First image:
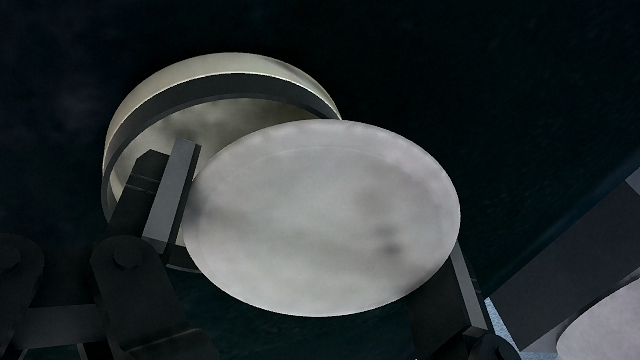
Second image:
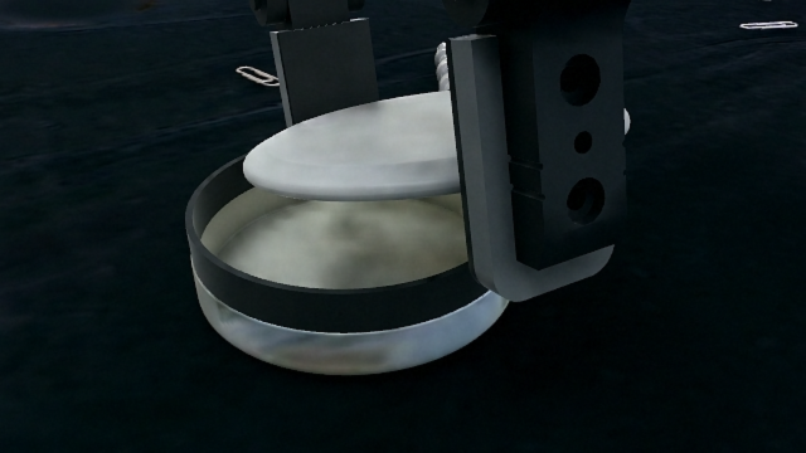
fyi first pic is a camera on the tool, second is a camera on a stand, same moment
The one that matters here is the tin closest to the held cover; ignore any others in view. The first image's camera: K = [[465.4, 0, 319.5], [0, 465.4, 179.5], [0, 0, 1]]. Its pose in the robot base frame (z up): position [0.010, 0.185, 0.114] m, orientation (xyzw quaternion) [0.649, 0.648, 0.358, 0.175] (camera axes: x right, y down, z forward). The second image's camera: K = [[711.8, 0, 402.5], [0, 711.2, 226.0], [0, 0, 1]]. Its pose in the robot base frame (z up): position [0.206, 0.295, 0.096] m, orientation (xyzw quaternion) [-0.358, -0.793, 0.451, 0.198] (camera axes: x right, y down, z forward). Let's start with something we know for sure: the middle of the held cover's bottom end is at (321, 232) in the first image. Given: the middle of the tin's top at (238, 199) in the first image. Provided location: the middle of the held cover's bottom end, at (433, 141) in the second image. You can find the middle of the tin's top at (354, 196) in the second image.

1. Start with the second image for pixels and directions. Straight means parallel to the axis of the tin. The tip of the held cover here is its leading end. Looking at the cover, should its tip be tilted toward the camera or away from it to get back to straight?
away
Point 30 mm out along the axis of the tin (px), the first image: (253, 286)
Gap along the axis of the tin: 18.1 mm
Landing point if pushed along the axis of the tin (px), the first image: (306, 185)
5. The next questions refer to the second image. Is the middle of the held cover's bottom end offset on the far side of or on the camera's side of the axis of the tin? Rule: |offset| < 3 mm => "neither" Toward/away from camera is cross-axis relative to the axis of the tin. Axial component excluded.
Camera's side
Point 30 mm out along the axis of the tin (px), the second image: (347, 65)
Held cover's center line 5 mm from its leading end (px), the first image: (321, 245)
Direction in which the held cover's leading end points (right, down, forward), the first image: [-0.02, -0.65, 0.76]
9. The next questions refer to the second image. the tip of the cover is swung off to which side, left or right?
right
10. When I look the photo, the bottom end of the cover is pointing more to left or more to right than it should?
right
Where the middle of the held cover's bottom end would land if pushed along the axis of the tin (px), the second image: (432, 221)
